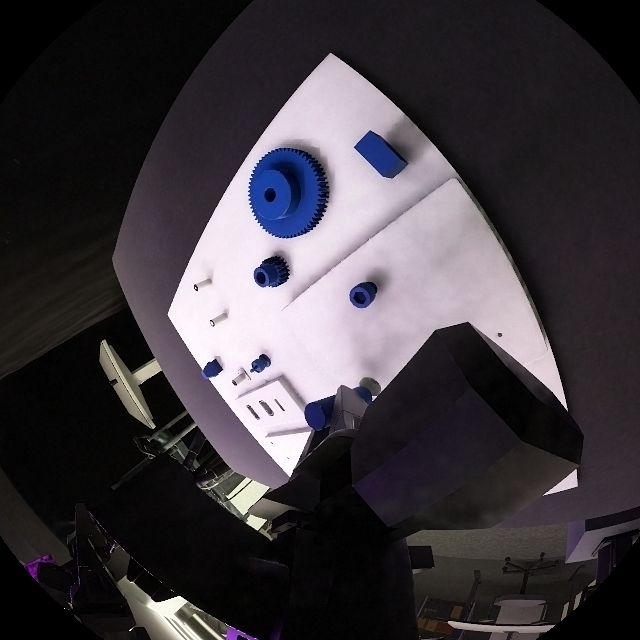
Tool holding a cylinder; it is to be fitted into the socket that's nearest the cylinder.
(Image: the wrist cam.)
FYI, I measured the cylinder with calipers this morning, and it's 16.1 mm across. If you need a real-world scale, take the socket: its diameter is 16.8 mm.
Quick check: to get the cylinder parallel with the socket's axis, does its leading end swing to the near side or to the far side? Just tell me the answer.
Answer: Near side

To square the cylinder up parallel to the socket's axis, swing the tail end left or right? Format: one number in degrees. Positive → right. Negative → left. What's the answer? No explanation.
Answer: 18

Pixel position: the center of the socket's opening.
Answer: [370, 386]

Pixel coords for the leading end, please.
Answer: [362, 397]

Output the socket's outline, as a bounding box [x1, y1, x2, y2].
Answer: [359, 377, 380, 395]

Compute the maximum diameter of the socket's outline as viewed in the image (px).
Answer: 23 px

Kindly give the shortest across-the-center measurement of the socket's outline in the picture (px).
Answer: 17 px

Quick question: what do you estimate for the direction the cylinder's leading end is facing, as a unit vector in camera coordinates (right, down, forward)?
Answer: [0.65, 0.01, 0.76]

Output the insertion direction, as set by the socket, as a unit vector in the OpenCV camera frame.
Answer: [0.53, -0.41, 0.74]

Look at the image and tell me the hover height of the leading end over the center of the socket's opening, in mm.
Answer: 12.4 mm

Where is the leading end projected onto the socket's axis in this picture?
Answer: [362, 397]

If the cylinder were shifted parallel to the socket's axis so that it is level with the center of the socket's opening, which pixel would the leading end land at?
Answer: [369, 386]

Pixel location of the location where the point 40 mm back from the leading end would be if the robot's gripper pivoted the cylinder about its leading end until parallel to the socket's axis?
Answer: [333, 438]
